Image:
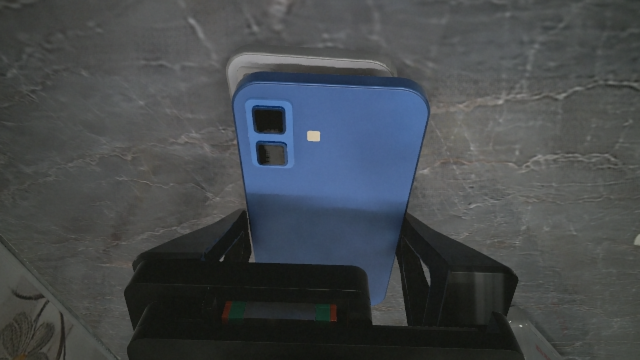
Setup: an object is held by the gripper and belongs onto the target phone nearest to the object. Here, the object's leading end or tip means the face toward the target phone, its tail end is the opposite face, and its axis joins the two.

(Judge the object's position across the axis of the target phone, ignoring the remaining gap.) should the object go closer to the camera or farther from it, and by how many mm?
farther from the camera, 7.1 mm
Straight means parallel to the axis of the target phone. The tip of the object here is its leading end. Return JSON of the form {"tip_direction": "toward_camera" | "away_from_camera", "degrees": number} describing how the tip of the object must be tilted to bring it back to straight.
{"tip_direction": "toward_camera", "degrees": 4}
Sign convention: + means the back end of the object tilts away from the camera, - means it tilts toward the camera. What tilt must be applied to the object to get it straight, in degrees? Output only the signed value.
+4
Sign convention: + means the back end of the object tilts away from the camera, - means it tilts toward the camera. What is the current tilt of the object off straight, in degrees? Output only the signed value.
-4
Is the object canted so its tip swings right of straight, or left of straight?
Left
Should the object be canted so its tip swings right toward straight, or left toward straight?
Right
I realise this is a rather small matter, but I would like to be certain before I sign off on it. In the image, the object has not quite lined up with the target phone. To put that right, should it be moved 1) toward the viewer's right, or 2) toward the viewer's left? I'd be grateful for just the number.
2
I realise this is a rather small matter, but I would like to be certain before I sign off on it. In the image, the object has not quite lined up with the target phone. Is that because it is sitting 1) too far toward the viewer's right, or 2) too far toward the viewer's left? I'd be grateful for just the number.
1
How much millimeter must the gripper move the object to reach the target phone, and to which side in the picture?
9.1 mm to the left
